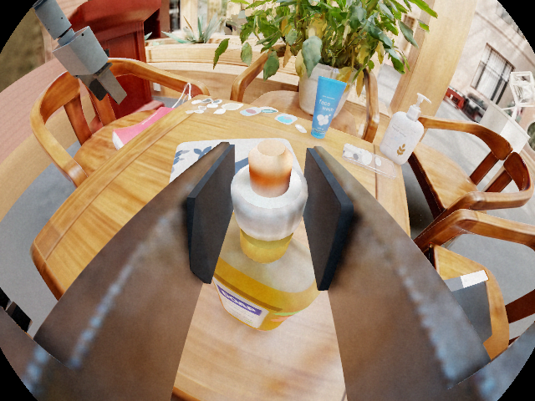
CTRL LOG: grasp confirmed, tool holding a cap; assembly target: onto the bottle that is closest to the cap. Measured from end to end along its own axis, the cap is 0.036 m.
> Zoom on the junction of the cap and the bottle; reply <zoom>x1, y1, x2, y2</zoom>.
<zoom>140, 70, 340, 270</zoom>
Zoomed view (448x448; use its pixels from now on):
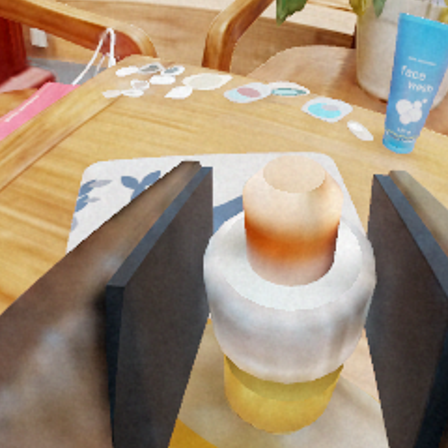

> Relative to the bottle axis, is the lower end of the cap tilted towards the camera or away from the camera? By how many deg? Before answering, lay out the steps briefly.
Lower end at [288, 315]
30 mm back along its center line: [292, 204]
If it were straight, that would be at [308, 200]
The difference has a component of 5.5 px towards the camera
At about 3.94 px/mm, that's 5.5 / 3.94 = 1.4 mm
Its tail end leans asin(1.4 / 30) = 3° that way, so its lower end points away from the camera
Answer: 3° away

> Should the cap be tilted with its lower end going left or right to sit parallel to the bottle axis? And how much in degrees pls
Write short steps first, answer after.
Lower end at [288, 315]
30 mm back along its center line: [292, 204]
If it were straight, that would be at [308, 200]
The difference has a component of 14.4 px left
At about 6.35 px/mm, that's 14.4 / 6.35 = 2.3 mm
Its tail end leans asin(2.3 / 30) = 4° that way, so its lower end points right
Answer: 4° left

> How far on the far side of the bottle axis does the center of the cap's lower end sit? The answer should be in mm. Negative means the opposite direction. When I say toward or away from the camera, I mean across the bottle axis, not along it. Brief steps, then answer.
Lower end at [288, 315], bottle at [285, 347]
Gap along the axis ≈ 3.8 mm
Pushed straight on, it lands at [286, 326]
Its miss has a component of 20.3 px away from the camera
Scale that way ≈ 3.94 px/mm
Offset = 20.3 / 3.94 = 5.2 mm
Answer: +5.2

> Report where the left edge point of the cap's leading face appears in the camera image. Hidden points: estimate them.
[214, 305]

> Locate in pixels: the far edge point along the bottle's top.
[293, 300]

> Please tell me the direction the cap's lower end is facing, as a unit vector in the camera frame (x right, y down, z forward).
[-0.02, 0.62, 0.79]

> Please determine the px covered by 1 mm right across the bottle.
4.9

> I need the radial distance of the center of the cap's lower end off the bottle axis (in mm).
5.2
